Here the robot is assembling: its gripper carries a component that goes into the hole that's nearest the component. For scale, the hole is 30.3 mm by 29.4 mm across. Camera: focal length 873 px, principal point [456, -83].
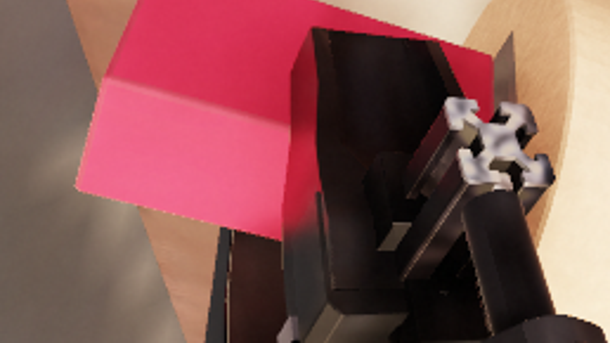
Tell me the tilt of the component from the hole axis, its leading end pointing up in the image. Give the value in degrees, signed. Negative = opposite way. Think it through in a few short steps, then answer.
Leading end at [462, 165]
50 mm back along its center line: [180, 85]
If it were straight, that would be at [182, 78]
The difference has a component of 8.2 px down in the image
At about 6.39 px/mm, that's 8.2 / 6.39 = 1.3 mm
Its back end leans asin(1.3 / 50) = 1° that way, so its leading end points up in the image
So: 1
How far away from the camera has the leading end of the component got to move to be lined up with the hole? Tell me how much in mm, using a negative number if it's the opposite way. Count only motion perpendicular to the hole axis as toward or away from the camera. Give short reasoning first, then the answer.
Leading end at [462, 165], hole at [473, 159]
Gap along the axis ≈ 4.2 mm
Pushed straight in, it lands at [484, 172]
Its miss has a component of 14.1 px closer to the camera
Scale that way ≈ 1.82 px/mm
Offset = 14.1 / 1.82 = 7.7 mm
So: 7.7
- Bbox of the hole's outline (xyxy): [437, 50, 511, 274]
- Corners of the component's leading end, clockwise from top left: [495, 55], [499, 187], [428, 279], [433, 148]
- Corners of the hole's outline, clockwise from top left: [506, 50], [511, 176], [437, 274], [442, 147]
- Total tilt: 1°
